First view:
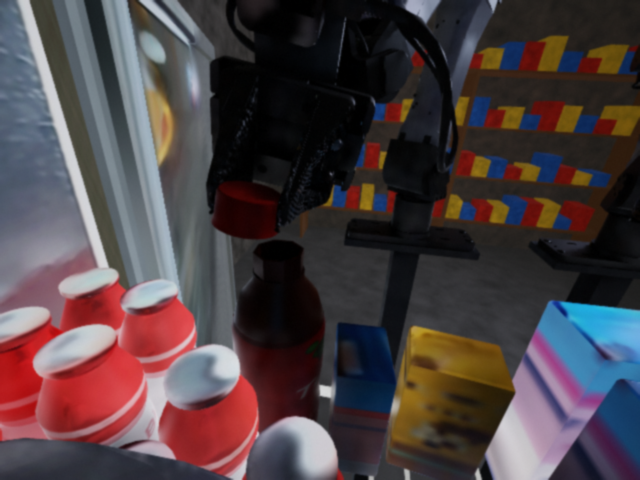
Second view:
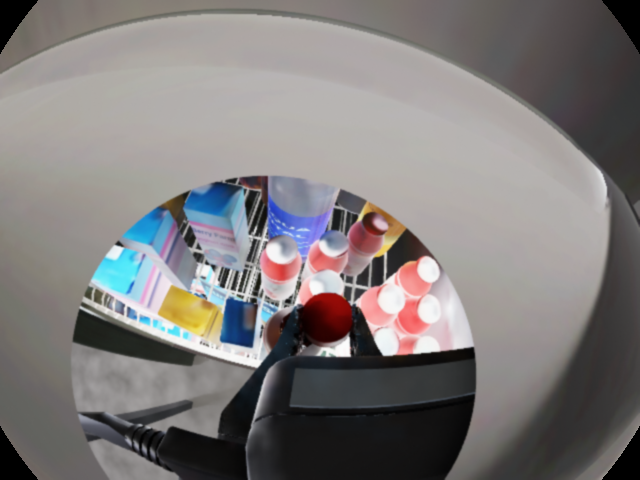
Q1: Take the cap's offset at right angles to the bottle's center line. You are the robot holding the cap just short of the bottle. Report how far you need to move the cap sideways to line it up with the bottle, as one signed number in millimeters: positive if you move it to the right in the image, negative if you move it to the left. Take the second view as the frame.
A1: -14.8 mm
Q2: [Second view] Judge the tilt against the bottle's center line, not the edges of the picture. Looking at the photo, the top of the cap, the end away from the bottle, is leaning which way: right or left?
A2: left
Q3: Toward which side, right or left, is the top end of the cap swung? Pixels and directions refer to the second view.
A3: left
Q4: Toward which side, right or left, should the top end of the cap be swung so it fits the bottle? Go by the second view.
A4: right
